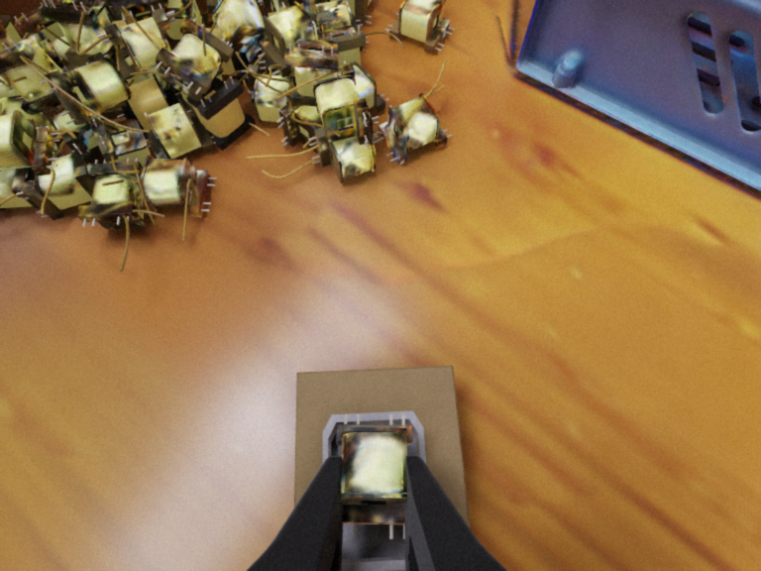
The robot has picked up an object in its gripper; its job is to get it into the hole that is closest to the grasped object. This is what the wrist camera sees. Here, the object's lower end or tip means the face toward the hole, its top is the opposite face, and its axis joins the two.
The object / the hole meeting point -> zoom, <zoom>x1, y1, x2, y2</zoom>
<zoom>250, 250, 560, 560</zoom>
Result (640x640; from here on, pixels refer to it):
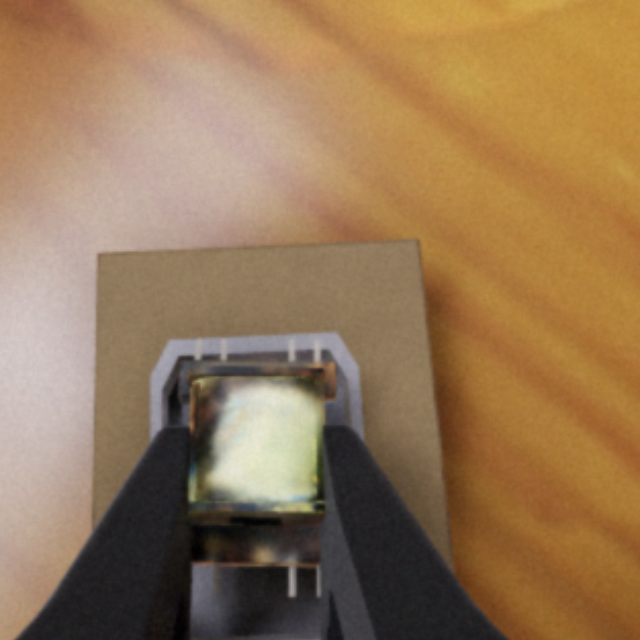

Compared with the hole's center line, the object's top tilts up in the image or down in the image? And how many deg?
up, 7°

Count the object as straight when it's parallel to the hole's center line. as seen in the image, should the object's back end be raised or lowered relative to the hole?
it should be lowered.

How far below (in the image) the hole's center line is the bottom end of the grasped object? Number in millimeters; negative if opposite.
-2.4

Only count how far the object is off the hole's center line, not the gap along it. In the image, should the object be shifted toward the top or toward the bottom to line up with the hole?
Toward the bottom

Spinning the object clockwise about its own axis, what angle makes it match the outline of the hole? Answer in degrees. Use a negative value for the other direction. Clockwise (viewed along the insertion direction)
-3

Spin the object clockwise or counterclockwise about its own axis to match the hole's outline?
counterclockwise

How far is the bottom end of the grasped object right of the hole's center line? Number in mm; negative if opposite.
-0.3

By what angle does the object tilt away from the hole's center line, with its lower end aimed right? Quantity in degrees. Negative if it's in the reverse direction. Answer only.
0

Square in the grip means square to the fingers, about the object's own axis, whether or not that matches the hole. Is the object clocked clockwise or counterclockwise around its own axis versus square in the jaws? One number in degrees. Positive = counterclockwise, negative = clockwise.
-1
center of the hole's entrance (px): [259, 489]
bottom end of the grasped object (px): [256, 463]
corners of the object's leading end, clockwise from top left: [183, 343], [333, 345], [339, 598], [170, 596]
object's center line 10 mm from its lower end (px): [256, 445]
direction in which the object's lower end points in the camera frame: [-0.01, 0.51, 0.86]
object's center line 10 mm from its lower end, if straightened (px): [255, 457]
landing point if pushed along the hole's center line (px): [256, 467]
